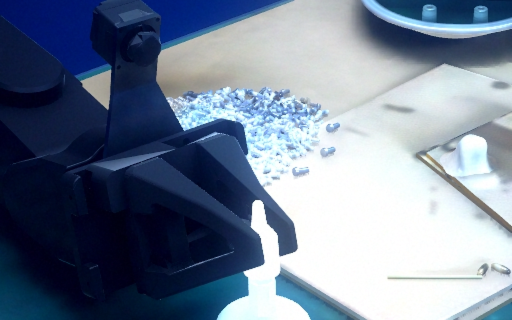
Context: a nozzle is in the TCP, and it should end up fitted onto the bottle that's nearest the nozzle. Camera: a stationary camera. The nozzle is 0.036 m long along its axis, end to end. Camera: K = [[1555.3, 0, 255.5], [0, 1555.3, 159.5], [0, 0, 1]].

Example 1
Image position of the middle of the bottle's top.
x=262, y=278
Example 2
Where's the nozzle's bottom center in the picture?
x=261, y=270
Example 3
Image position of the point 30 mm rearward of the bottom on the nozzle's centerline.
x=260, y=213
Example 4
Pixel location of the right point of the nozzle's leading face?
x=280, y=270
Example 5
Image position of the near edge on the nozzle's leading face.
x=262, y=280
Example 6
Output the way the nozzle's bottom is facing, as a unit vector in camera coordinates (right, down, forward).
[0.02, 0.89, 0.45]
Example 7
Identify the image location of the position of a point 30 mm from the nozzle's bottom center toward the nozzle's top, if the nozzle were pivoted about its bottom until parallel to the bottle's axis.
x=260, y=215
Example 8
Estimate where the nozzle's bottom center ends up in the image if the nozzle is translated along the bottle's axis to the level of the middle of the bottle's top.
x=262, y=278
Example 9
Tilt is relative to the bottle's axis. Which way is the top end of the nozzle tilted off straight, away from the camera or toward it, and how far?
Away from the camera, 2 degrees
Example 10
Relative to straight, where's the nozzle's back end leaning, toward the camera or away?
It's leaning away from the camera.
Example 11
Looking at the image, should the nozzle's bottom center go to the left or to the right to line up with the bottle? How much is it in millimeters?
0 mm
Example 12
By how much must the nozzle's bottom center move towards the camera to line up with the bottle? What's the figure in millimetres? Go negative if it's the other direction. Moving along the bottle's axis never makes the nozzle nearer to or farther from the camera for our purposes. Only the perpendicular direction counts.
0
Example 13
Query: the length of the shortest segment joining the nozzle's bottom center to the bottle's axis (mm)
0 mm
